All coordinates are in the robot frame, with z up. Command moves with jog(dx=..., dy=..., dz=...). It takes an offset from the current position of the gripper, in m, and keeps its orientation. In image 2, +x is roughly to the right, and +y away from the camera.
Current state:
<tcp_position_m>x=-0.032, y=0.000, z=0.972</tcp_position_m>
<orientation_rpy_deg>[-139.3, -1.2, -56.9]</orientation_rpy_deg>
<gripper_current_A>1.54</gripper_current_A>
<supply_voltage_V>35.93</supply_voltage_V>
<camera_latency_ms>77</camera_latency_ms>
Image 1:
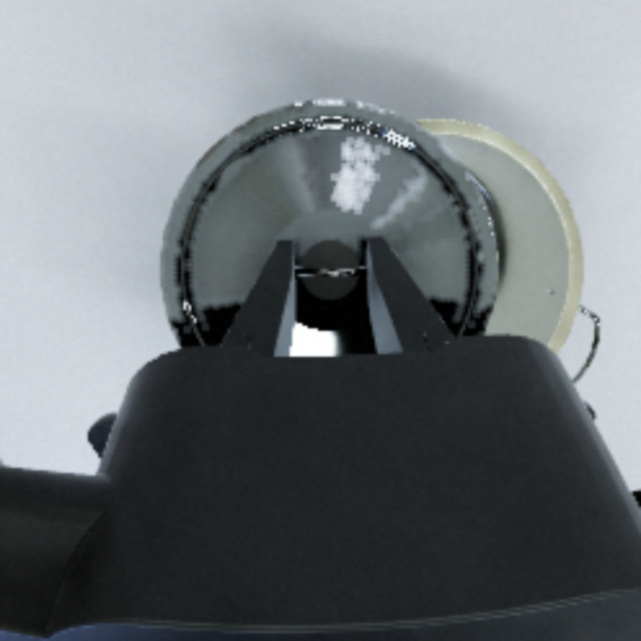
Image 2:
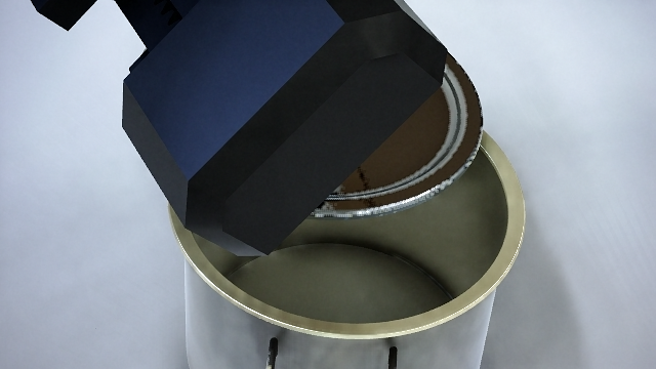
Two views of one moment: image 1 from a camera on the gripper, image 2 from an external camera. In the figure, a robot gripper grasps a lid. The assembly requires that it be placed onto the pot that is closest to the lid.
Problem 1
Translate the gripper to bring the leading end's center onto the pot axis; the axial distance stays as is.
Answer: jog(dx=0.014, dy=-0.031, dz=0.000)
